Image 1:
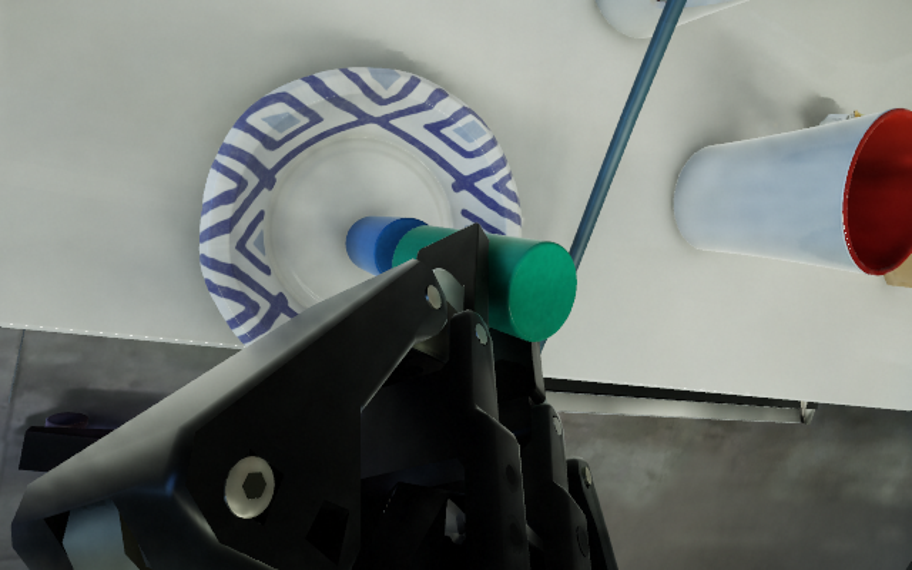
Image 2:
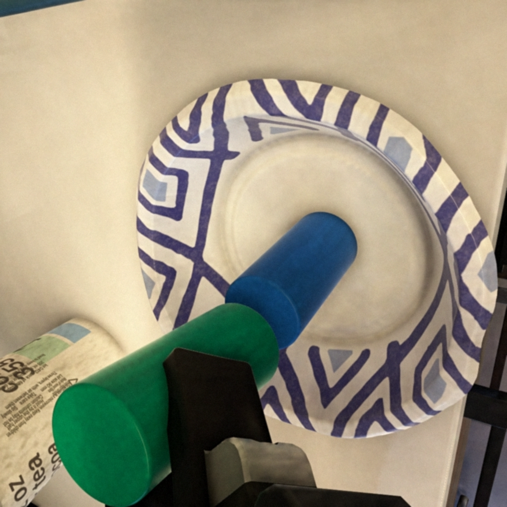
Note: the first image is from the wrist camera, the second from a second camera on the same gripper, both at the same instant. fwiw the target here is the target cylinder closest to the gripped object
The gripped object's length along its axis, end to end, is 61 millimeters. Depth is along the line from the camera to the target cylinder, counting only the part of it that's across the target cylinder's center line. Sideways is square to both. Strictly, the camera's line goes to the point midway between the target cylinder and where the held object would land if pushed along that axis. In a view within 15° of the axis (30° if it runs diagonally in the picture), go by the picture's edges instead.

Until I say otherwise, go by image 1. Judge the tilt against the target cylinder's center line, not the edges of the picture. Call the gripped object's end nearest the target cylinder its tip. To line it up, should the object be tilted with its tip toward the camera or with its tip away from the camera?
Tilt it 13° with its tip away from the camera.
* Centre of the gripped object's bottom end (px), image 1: (423, 262)
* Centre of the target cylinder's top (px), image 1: (409, 253)
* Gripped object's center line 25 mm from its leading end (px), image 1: (465, 273)
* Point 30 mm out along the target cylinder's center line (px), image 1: (437, 260)
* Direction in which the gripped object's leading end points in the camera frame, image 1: [-0.61, -0.17, 0.78]
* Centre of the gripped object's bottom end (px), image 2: (239, 345)
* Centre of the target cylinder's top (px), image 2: (260, 315)
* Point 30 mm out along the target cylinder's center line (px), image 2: (212, 366)
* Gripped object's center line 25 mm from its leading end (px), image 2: (193, 378)
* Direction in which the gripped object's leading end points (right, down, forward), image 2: [0.47, -0.20, 0.86]
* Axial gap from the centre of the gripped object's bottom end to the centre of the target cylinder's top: 17.7 mm
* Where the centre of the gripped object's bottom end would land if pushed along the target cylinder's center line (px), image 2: (265, 316)
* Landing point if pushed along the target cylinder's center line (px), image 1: (408, 258)
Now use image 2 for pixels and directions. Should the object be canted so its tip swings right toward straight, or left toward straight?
Left
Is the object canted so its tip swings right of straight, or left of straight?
Right
